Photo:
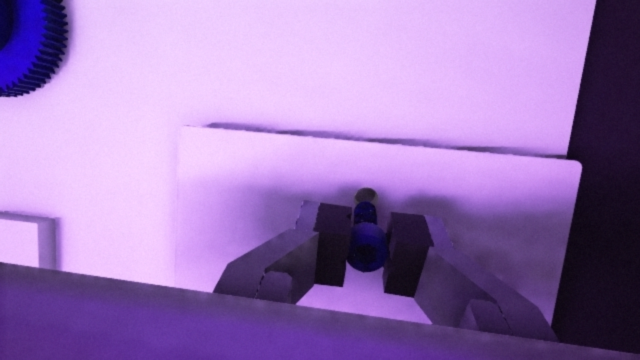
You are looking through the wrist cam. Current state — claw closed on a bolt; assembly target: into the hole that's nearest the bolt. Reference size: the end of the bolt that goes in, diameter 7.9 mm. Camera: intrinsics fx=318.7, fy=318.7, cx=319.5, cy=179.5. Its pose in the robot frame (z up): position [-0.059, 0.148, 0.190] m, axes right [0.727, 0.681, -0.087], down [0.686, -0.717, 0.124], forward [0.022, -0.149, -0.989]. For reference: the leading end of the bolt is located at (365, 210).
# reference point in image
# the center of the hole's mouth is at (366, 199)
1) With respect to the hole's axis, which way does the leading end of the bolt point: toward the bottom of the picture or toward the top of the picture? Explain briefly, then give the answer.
Leading end at (365, 210)
20 mm back along its center line: (365, 239)
If it were straight, that would be at (368, 225)
The difference has a component of 14.9 px toward the bottom of the picture
At about 3.19 px/mm, that's 14.9 / 3.19 = 4.7 mm
Its rear end leans asin(4.7 / 20) = 14° that way, so its leading end points toward the top of the picture
So: Up

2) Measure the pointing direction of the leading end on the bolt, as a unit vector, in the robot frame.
[-0.13, 0.20, -0.97]

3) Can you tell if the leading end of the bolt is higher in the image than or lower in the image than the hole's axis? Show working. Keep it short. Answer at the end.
Leading end at (365, 210), hole at (366, 199)
Gap along the axis ≈ 5.7 mm
Pushed straight in, it lands at (364, 207)
Its miss has a component of 8.5 px toward the bottom of the picture
Scale that way ≈ 2.58 px/mm
Offset = 8.5 / 2.58 = 3.3 mm
So: Lower

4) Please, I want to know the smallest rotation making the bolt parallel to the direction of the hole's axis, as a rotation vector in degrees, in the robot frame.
[-11, -8, 0]

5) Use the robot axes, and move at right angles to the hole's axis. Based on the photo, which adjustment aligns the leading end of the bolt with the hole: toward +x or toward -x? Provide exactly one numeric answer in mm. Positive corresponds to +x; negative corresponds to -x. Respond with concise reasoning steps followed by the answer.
Move to the right ≈ 0.7 mm, along [0.73, 0.68, 0.00]
Move toward the bottom of the picture ≈ -3.3 mm, along [0.68, -0.73, 0.00]
x: 0.7 × 0.73 + -3.3 × 0.68 = -1.7 mm
So: -1.7

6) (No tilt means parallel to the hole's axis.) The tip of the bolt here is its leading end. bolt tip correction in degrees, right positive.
-2
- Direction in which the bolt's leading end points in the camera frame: [0.12, -0.35, 0.93]
